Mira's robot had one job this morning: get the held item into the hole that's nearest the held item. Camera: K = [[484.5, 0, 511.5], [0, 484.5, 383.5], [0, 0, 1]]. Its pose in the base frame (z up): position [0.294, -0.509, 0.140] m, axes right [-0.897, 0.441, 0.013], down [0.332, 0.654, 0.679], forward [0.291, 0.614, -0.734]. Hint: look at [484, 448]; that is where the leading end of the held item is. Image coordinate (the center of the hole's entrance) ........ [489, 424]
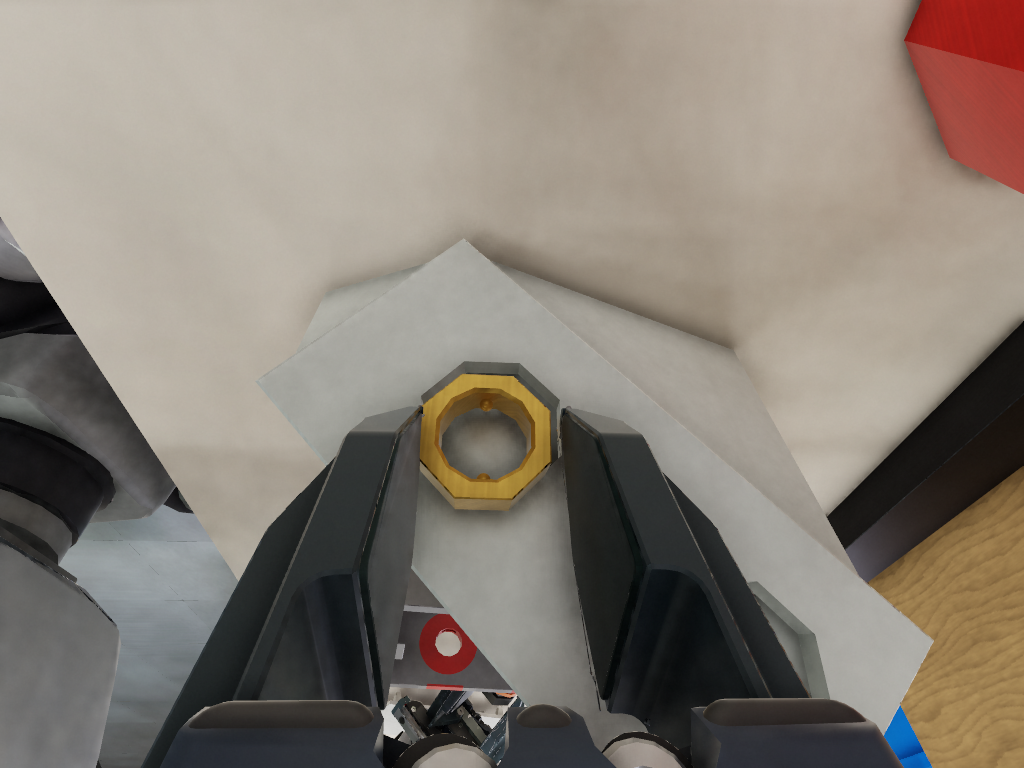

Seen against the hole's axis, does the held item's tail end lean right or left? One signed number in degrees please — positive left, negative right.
-2

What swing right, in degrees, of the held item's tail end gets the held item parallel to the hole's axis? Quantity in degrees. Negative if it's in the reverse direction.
-2

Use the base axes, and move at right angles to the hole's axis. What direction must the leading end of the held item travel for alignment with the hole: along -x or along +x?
-x

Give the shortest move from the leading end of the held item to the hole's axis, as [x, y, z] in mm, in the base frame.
[-2.1, -1.5, -6.0]

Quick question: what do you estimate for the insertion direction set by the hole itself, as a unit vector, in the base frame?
[0.45, 0.82, -0.36]

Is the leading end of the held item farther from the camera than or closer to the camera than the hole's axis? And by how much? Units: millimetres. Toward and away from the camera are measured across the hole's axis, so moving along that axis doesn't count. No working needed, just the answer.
Closer, 6.4 mm

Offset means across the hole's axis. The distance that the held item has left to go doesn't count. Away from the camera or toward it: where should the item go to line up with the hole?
Away from it
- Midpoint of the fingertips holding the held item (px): [485, 429]
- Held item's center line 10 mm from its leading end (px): [485, 432]
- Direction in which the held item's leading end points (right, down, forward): [-0.08, 0.45, 0.89]
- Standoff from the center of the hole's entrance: 1.7 mm
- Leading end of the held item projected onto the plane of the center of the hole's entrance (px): [484, 451]
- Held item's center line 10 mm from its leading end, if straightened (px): [484, 433]
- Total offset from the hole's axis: 6.5 mm
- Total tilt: 2°
